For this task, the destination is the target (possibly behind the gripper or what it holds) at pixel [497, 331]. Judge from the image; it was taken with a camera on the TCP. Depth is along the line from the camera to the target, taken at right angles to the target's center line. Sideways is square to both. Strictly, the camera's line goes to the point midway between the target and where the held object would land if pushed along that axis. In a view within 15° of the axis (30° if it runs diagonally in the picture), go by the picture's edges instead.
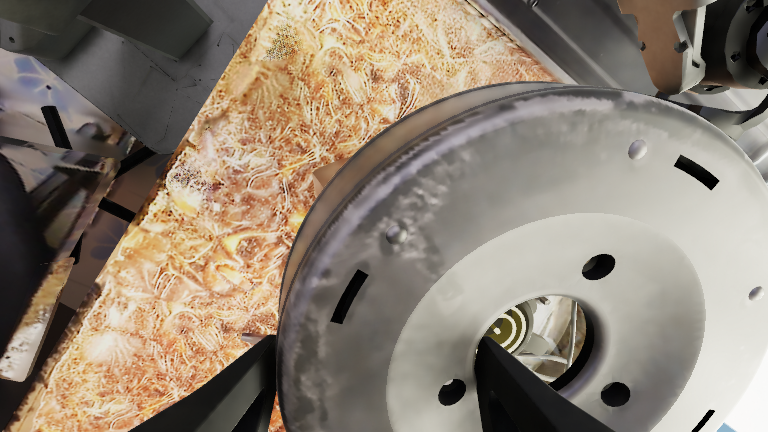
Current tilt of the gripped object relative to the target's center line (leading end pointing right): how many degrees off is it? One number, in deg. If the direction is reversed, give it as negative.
5
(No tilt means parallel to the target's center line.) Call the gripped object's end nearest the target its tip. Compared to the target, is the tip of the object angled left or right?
Right.
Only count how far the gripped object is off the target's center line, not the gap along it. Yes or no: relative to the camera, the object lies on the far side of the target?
No
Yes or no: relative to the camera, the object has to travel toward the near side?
No
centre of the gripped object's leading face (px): (503, 312)
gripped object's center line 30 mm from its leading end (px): (552, 373)
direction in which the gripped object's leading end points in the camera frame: [-0.15, -0.32, 0.94]
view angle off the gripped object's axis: 42 degrees
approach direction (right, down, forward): [-0.21, -0.26, 0.94]
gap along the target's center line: 1.7 cm
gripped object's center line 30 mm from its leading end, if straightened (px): (559, 367)
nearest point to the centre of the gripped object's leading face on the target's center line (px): (521, 357)
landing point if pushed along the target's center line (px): (481, 290)
